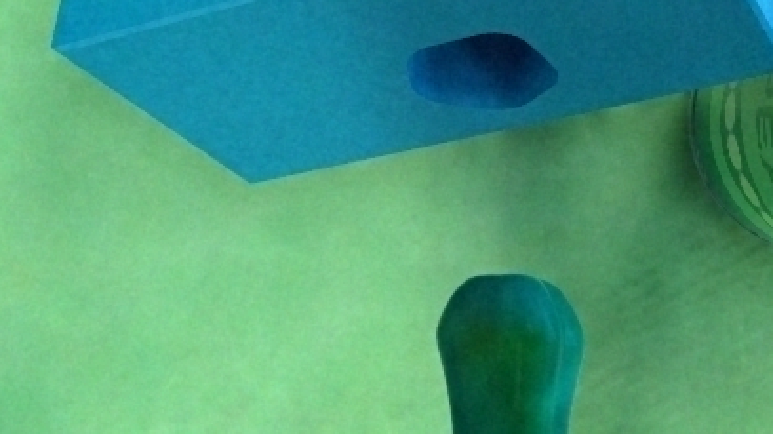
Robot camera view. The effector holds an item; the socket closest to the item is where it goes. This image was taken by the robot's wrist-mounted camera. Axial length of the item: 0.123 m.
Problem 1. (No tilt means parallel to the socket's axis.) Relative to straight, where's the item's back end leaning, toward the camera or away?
It's leaning away from the camera.
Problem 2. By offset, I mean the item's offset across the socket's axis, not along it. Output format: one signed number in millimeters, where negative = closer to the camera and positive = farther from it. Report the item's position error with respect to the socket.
6.6
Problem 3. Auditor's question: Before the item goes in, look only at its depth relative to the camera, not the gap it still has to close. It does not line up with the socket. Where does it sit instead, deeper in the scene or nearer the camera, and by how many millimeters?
Deeper in the scene, 6.6 mm
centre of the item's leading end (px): (509, 277)
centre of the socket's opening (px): (482, 73)
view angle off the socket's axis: 60°
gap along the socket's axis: 24.0 mm
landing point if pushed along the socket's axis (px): (509, 99)
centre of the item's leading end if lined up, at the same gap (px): (480, 256)
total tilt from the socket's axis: 12°
